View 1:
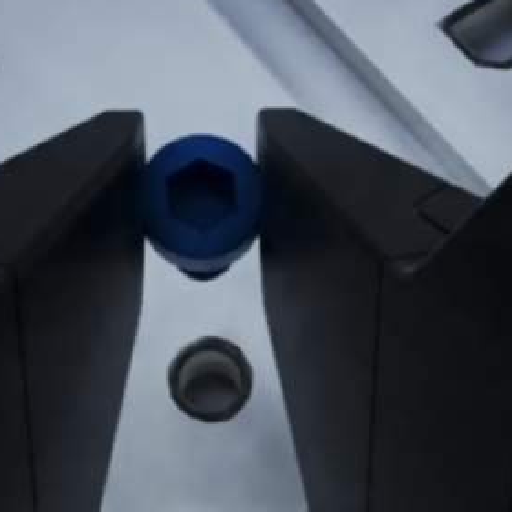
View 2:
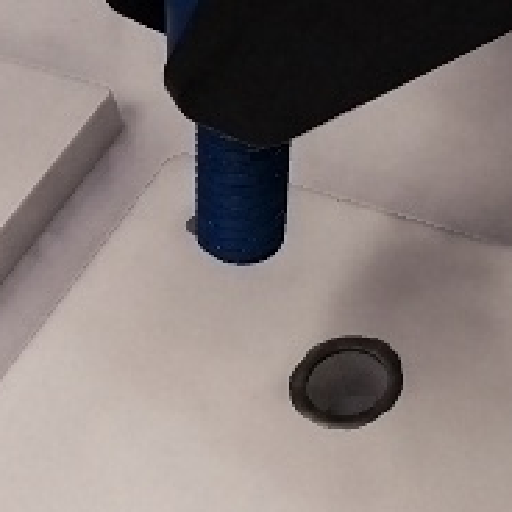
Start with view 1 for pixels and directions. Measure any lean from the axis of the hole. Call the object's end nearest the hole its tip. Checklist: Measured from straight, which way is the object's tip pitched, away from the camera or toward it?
The tip is pitched 15.0° away from the camera.
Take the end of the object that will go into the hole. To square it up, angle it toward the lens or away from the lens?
Toward the lens
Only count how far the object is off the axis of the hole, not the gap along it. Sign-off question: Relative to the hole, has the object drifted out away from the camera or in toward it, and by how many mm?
Out away from the camera, 6 mm
